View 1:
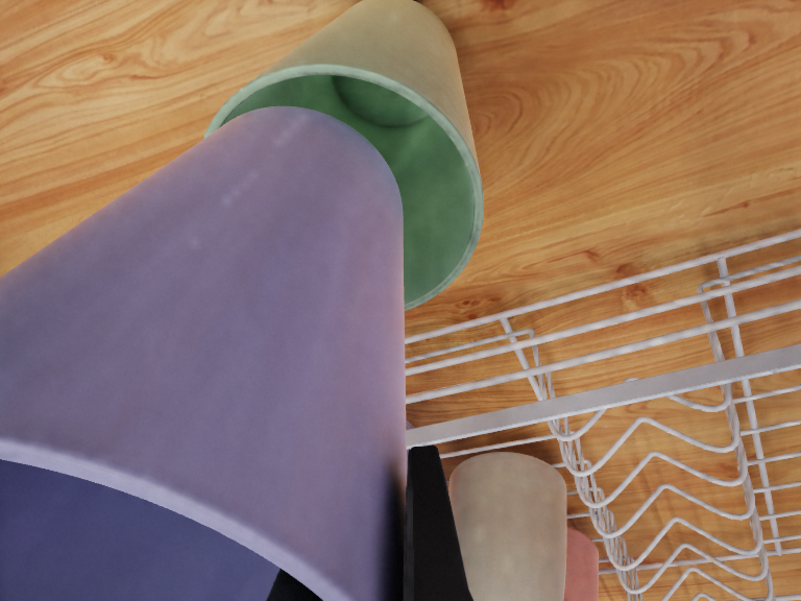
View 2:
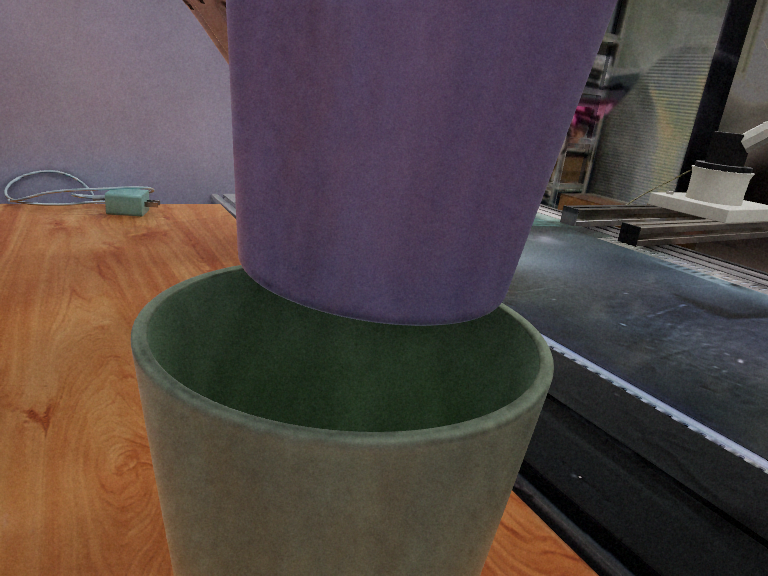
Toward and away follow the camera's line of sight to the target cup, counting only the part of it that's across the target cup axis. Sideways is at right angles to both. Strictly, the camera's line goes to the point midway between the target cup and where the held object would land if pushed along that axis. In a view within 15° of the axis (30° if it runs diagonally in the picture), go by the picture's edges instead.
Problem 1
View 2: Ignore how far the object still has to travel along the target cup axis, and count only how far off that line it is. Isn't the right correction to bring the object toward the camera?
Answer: Yes
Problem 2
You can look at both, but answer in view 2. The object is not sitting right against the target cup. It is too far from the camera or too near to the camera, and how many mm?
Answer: Too far from the camera, by 10.0 mm.
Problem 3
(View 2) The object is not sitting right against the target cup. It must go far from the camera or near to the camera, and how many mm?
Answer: Near to the camera, by 10.0 mm.
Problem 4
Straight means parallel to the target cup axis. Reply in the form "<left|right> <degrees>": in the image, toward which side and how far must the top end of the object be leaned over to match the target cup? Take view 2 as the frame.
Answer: left 3.1
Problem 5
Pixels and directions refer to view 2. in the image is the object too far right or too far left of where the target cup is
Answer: too far right
